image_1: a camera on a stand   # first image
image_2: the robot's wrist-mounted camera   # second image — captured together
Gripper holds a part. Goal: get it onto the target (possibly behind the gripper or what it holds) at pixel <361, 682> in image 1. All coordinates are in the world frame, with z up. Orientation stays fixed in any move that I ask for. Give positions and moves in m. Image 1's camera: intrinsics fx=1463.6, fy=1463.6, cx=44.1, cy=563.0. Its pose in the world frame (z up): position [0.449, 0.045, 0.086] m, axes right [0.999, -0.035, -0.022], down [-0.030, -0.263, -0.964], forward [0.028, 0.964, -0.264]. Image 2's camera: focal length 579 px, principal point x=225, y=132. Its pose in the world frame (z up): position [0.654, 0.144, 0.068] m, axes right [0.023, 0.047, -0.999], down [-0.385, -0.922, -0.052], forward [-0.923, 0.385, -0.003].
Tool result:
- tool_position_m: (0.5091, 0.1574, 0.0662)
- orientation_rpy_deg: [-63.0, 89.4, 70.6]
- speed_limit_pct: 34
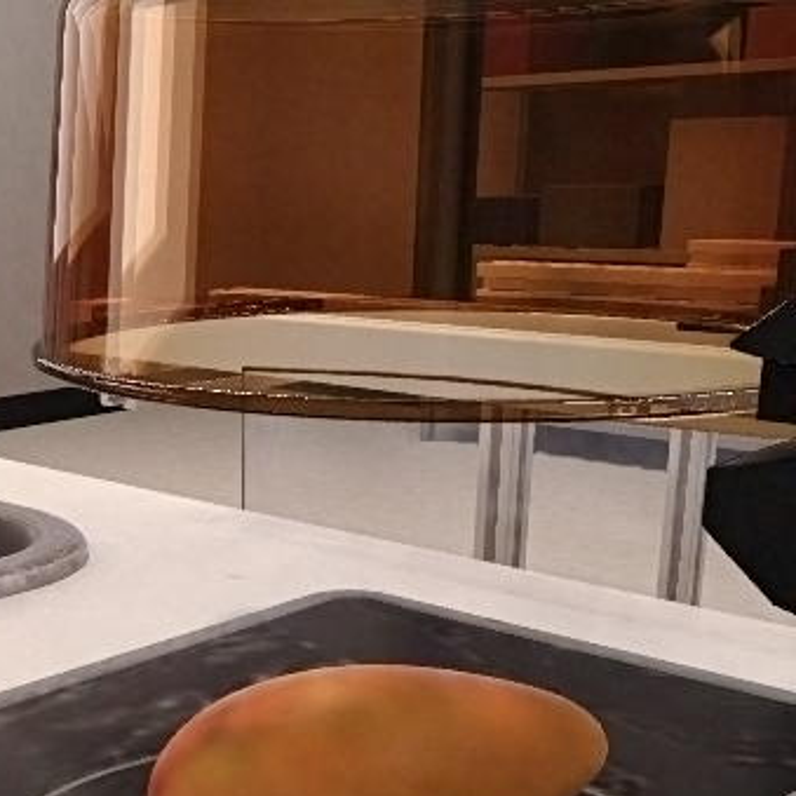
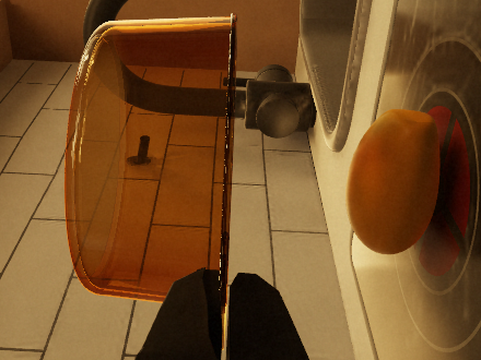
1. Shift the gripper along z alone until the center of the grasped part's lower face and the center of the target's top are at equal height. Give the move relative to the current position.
(0.0000, 0.0000, -0.0359)
